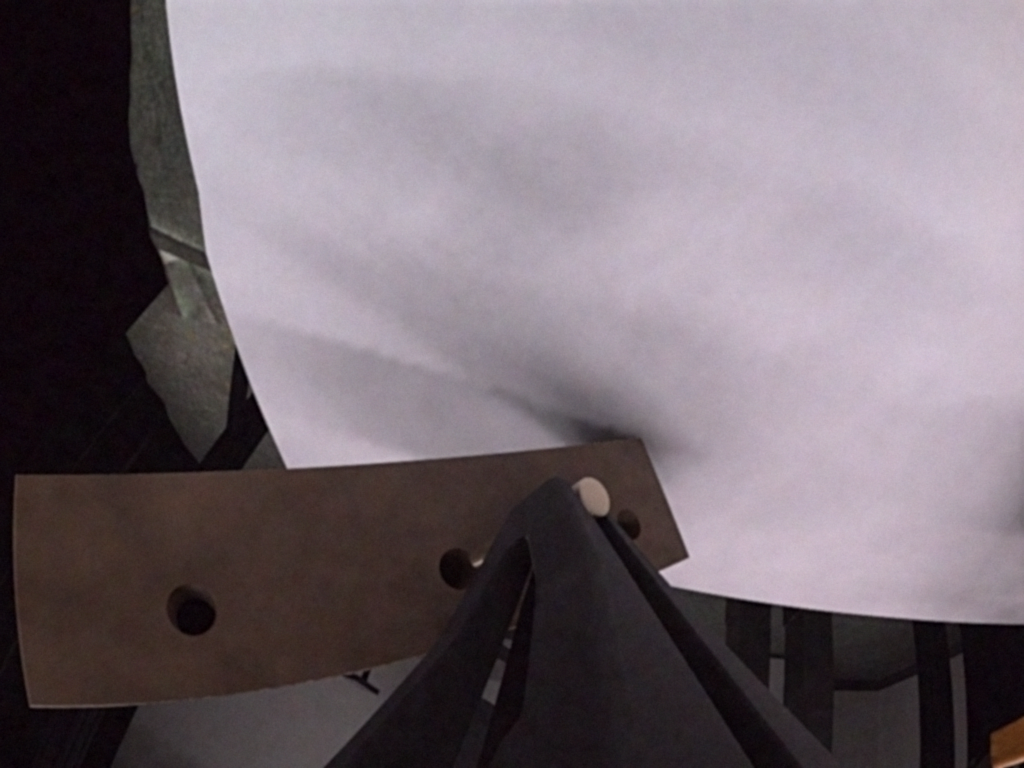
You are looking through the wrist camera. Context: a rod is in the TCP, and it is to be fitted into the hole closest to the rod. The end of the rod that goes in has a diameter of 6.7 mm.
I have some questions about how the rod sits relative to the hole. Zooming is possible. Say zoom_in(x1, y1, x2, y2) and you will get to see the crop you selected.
zoom_in(410, 510, 510, 610)
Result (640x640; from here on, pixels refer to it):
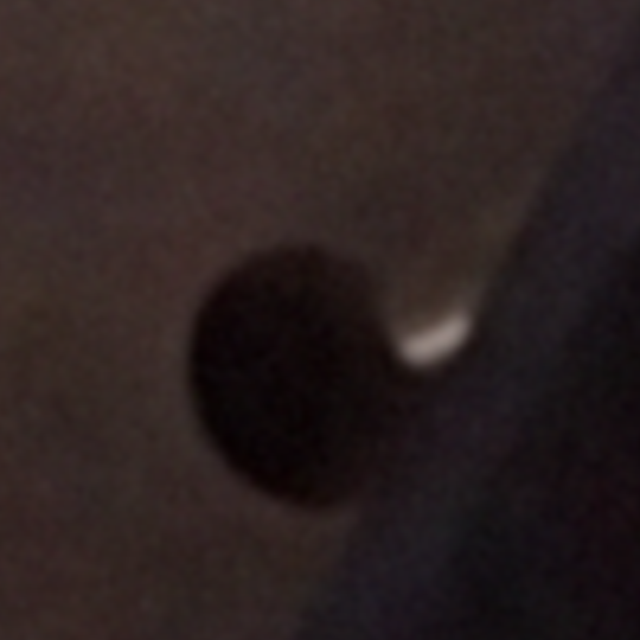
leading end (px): [434, 310]
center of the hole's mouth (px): [312, 376]
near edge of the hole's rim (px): [200, 431]
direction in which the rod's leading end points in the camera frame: [-0.59, 0.53, 0.61]
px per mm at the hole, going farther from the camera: 21.6
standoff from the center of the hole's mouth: 10 mm
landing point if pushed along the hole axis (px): [318, 367]
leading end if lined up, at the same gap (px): [427, 320]

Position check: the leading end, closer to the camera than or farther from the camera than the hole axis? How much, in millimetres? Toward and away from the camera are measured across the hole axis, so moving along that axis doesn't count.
0 mm
